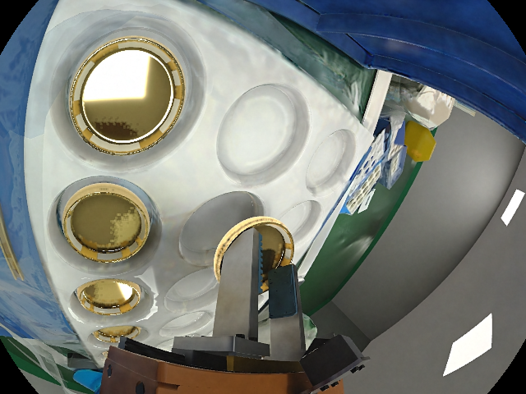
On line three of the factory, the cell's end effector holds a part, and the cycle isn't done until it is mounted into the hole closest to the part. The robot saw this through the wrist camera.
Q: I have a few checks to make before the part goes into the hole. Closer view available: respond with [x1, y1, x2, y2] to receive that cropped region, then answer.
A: [130, 130, 330, 330]
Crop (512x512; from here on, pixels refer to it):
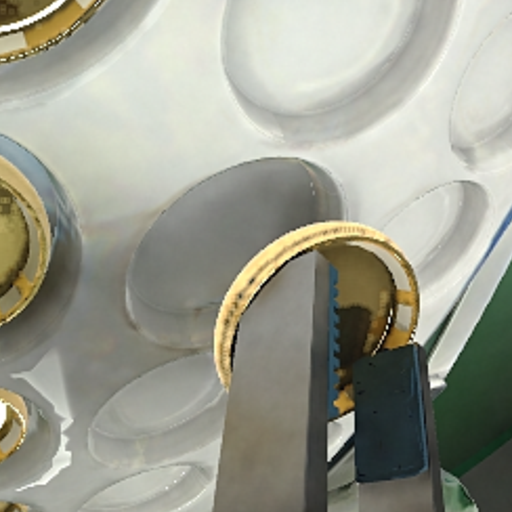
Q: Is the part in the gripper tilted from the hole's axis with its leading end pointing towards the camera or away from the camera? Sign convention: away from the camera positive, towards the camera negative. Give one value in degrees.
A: 21
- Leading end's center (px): (315, 323)
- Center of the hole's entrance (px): (245, 264)
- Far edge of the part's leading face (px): (360, 377)
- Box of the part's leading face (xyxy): [212, 220, 401, 410]
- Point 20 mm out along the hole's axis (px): (273, 304)
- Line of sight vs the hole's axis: 52°
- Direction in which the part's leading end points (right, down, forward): [-0.52, -0.22, 0.82]
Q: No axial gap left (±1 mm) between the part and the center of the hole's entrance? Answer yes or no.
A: No
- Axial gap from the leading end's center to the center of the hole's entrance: 34.3 mm
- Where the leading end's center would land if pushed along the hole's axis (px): (261, 251)
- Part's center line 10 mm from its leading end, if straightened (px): (333, 346)
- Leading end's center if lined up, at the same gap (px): (297, 336)
